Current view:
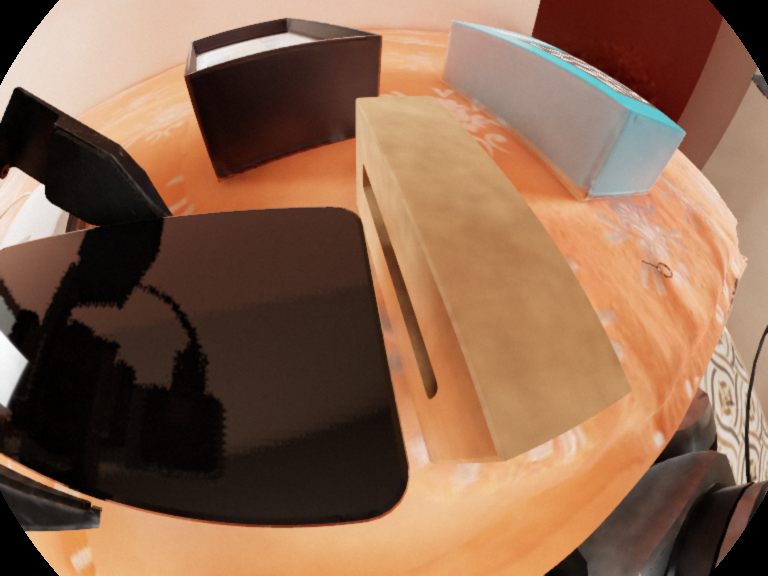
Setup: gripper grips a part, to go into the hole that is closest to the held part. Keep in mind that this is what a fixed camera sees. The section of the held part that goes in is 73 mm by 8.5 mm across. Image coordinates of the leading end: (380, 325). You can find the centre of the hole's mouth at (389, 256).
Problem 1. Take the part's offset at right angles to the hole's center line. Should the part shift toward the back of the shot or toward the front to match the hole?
Toward the back
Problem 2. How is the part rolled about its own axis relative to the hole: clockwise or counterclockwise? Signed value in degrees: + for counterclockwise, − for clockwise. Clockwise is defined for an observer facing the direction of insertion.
6
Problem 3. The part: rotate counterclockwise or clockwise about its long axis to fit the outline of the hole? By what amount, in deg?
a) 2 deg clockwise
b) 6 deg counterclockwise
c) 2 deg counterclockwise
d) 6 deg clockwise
d
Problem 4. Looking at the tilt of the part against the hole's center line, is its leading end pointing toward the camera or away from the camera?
away
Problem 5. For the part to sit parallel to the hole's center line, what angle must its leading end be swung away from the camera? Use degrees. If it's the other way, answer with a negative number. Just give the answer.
-2
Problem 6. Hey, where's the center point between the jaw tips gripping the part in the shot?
(131, 339)
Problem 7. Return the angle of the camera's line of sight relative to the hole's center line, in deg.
78 deg
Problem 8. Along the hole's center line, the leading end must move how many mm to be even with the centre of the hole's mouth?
8.1 mm
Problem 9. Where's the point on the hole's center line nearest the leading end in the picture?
(359, 261)
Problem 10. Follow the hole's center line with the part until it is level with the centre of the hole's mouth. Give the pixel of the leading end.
(418, 317)
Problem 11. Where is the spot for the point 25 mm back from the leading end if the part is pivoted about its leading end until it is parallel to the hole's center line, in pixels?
(260, 346)
